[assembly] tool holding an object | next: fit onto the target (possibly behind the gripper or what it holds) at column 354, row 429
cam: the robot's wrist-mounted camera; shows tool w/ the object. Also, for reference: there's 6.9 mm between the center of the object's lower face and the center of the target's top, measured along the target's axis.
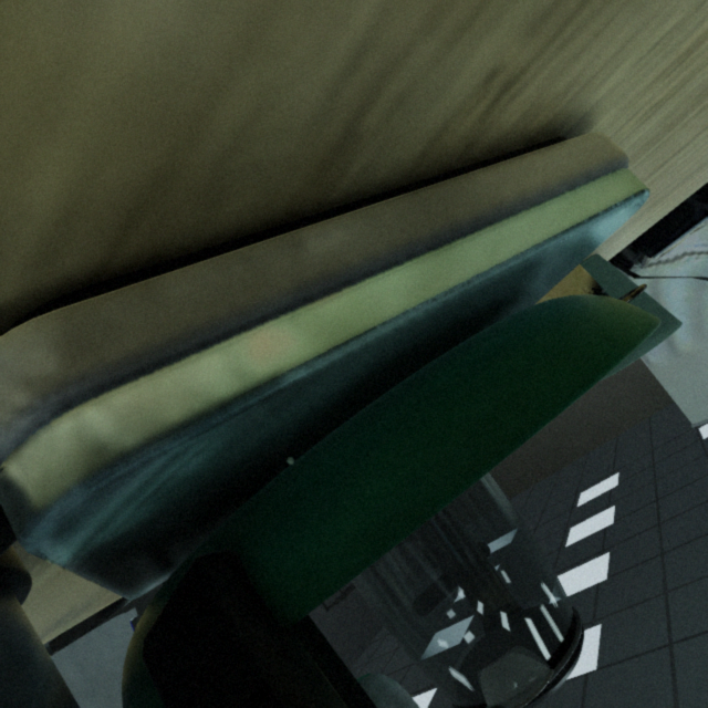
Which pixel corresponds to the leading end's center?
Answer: [368, 453]
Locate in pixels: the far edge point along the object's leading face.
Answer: [379, 467]
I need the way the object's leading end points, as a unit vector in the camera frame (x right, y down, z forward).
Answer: [-0.59, -0.75, 0.29]
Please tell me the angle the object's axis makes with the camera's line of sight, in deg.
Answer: 84
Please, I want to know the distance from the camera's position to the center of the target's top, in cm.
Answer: 14.4 cm
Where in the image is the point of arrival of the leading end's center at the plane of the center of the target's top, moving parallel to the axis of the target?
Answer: [357, 437]
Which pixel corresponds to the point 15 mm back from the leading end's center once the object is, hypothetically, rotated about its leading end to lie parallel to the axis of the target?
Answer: [394, 490]
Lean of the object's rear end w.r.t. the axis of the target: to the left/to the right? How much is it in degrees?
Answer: 1° right
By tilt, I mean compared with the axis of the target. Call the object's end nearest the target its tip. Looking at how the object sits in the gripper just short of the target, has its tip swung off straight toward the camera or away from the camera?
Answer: Its tip has swung 3° away from the camera.
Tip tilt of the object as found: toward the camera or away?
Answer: As found, the tip is tilted 3° away from the camera.
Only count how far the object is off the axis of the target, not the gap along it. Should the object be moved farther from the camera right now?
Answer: No
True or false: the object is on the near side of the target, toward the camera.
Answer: False
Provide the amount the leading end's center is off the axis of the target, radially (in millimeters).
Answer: 25
